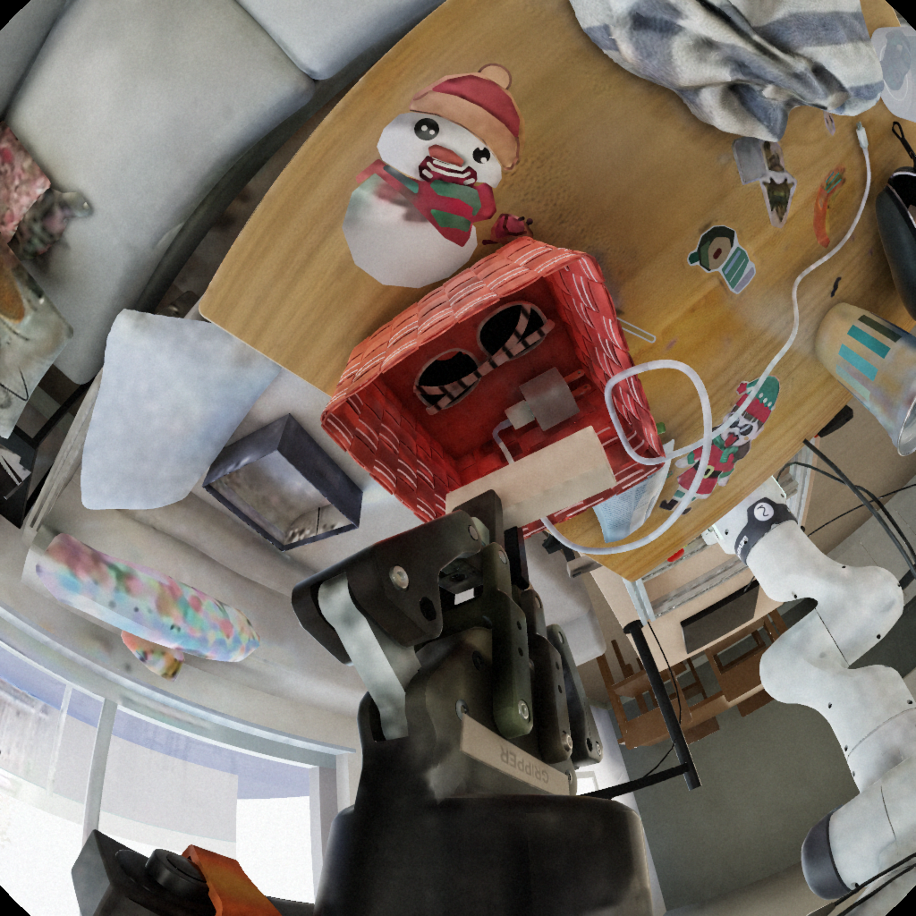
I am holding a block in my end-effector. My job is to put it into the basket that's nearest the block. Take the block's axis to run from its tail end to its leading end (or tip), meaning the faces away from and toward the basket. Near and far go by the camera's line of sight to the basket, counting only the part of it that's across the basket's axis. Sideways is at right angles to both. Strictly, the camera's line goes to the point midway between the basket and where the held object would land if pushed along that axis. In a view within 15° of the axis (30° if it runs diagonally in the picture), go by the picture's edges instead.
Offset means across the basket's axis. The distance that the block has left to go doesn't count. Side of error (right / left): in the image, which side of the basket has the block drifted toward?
Left

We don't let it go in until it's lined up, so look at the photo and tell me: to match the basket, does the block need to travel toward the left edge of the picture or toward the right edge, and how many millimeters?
Toward the right edge, 2.7 mm

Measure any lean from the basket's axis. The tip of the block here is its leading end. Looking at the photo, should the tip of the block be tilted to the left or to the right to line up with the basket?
To the left.

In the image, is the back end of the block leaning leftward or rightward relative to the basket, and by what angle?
Leftward, 8°

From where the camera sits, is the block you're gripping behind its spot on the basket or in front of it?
Behind

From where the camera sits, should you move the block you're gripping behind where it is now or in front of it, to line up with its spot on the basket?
In front
